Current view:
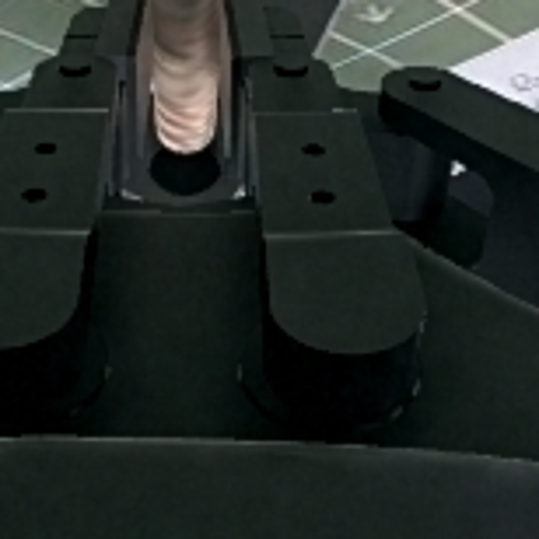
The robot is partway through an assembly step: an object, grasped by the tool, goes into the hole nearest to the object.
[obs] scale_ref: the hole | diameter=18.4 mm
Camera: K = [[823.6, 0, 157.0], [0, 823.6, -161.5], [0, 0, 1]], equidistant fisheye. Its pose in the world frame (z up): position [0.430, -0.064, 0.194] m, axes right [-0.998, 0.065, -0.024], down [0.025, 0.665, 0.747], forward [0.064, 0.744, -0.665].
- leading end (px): (185, 127)
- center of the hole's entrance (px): (185, 160)
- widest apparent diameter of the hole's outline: 77 px
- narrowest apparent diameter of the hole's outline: 70 px
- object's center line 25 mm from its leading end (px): (185, 78)
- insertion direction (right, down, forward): [0.01, 0.67, 0.75]
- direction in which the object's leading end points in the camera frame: [0.03, 0.70, 0.71]
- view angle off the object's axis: 24 degrees
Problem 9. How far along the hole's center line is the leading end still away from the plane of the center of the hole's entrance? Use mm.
Hard to tell from this far: about 2 to 23 mm. A closer look would help.
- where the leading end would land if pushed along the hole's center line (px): (185, 139)
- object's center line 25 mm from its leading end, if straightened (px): (187, 83)
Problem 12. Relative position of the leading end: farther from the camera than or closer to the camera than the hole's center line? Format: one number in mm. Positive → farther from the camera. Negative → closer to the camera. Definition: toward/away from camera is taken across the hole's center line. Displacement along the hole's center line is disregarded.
5.4
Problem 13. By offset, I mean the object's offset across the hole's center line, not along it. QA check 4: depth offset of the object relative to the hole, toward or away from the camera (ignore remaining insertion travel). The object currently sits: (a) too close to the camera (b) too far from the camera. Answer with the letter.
b
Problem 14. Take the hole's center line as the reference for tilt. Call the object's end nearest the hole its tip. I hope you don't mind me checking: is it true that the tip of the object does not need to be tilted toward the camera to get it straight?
Yes
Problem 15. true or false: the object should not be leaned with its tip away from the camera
false
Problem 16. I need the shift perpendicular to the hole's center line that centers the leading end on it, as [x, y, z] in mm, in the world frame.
[-0.1, 0.0, 5.4]
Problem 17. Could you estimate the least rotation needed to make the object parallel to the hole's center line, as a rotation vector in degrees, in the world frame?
[-3, 0, -1]
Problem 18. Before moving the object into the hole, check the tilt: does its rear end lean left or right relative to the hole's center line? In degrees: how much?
1 degree left
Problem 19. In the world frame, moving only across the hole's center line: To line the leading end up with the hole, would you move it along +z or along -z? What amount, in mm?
5.4 mm +z
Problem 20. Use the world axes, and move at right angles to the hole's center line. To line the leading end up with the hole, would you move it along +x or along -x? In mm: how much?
0.1 mm -x
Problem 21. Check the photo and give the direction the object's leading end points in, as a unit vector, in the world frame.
[0.03, 1.00, 0.05]
